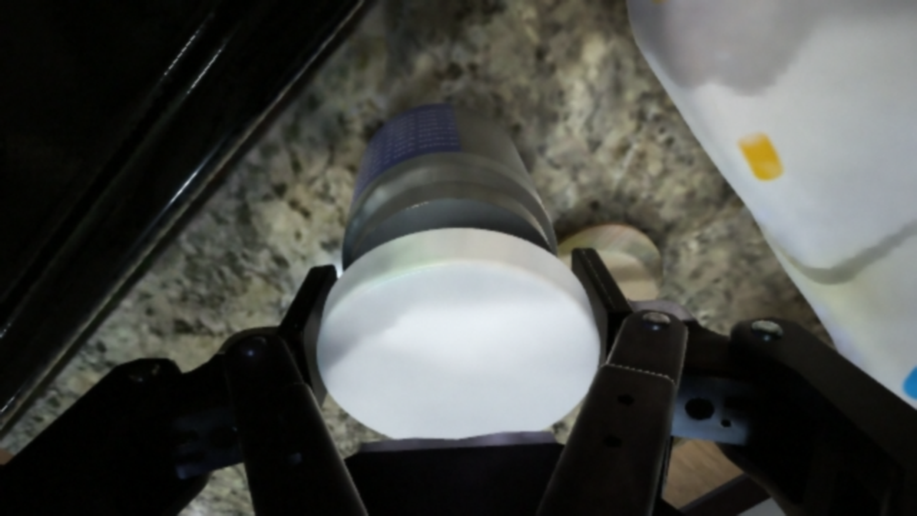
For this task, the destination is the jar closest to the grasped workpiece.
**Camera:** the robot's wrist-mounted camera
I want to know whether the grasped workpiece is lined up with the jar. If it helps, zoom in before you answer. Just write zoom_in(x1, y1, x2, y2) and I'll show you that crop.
zoom_in(230, 76, 670, 516)
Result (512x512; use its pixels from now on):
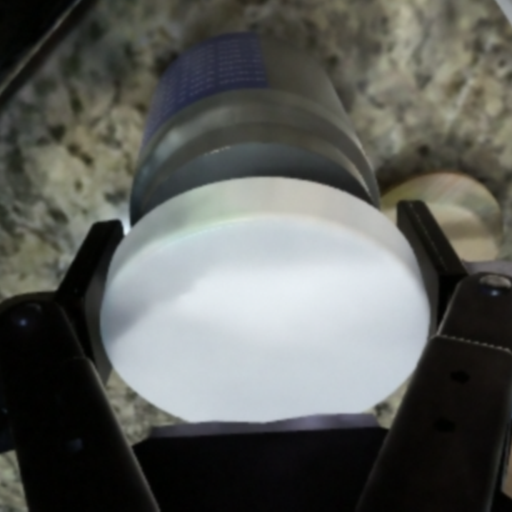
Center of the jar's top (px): [259, 257]
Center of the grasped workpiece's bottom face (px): [264, 302]
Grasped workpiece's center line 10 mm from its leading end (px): [265, 339]
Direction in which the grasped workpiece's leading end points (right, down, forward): [-0.01, -0.63, 0.78]
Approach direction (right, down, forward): [-0.06, -0.51, 0.86]
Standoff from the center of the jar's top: 16 mm
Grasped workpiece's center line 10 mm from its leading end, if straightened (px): [267, 334]

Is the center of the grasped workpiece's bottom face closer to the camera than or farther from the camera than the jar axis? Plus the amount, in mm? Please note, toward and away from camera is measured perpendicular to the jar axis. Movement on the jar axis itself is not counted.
0 mm

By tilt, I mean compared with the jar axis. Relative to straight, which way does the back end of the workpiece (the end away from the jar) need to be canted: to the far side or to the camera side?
Camera side

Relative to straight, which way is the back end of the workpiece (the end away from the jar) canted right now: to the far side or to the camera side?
Far side
